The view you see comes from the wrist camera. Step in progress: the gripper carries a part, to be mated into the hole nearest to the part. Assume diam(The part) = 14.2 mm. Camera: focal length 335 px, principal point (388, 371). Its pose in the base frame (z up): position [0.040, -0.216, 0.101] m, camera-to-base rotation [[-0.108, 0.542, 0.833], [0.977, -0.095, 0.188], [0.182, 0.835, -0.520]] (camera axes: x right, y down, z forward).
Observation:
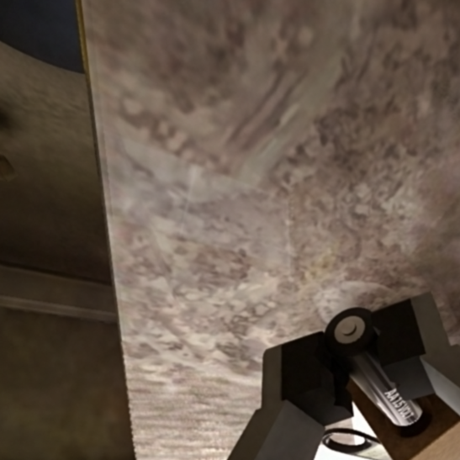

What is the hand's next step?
Move the part 0.0017 m toward the bottom of the picture. Then slide it straight in.

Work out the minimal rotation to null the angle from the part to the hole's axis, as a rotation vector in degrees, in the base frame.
[0, 0, -1]

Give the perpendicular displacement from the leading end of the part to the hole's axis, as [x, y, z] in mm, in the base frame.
[-0.2, 0.4, 1.8]

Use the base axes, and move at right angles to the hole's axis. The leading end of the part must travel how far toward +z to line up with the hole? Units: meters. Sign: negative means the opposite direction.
0.0018
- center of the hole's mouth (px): (408, 413)
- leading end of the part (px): (404, 407)
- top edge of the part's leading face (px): (404, 389)
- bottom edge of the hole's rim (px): (409, 437)
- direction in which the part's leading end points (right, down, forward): [0.30, 0.46, 0.84]
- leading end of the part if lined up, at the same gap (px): (406, 411)
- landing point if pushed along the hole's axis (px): (406, 409)
